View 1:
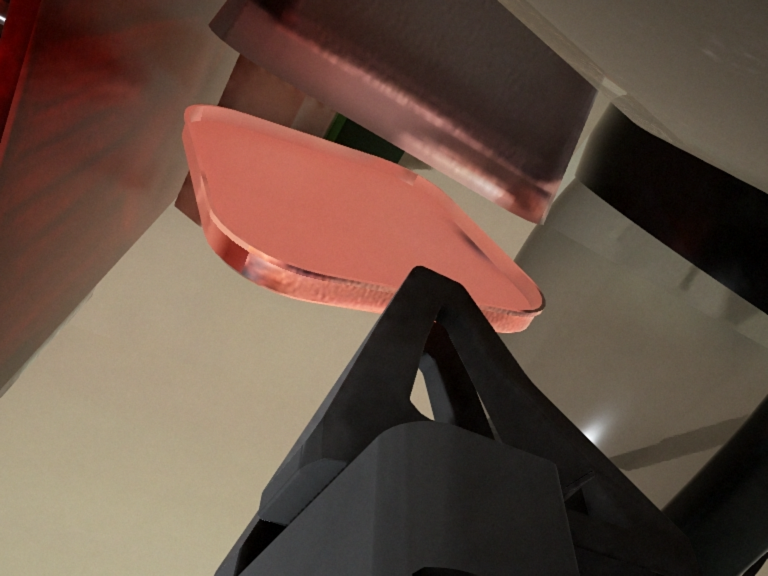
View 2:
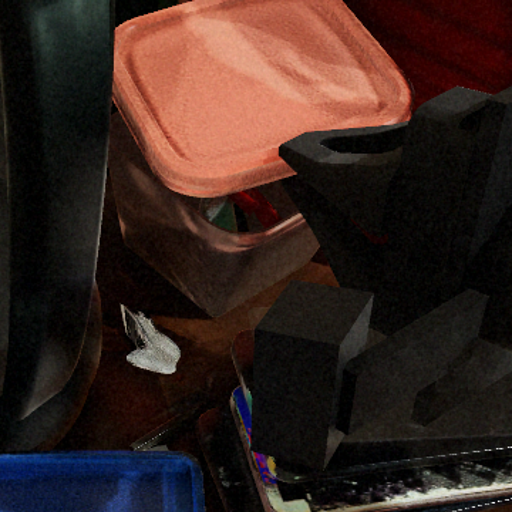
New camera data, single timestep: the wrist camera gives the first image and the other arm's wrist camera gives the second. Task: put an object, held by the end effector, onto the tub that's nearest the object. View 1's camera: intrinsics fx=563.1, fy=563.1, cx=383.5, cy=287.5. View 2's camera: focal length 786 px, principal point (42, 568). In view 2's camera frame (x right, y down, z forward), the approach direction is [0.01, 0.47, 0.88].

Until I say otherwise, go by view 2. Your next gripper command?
Tilt the object's back end 4.8 deg to the right and 4.0 deg away from the viewer, pivoting on its leading end. Turn it 20.7 deg anticlockwise, as seen from its back end. Shift the object 8.1 mm away from the viewer. Then push it straight on.
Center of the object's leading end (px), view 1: (361, 198)
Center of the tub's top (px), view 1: (384, 107)
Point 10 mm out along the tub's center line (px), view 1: (368, 136)
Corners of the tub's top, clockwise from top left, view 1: (186, 24), (262, 14), (483, 149), (564, 244)
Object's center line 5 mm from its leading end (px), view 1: (355, 211)
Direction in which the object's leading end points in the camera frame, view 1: [0.41, -0.81, -0.42]
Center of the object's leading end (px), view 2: (247, 88)
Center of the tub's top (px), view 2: (239, 140)
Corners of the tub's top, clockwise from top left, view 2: (83, 127), (239, 51), (401, 154), (240, 248)
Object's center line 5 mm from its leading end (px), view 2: (249, 76)
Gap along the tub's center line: 27.4 mm
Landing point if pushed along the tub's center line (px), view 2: (234, 151)
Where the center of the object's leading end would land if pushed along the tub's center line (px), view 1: (406, 122)
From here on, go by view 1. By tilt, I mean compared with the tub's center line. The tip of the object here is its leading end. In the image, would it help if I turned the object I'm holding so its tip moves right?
Yes
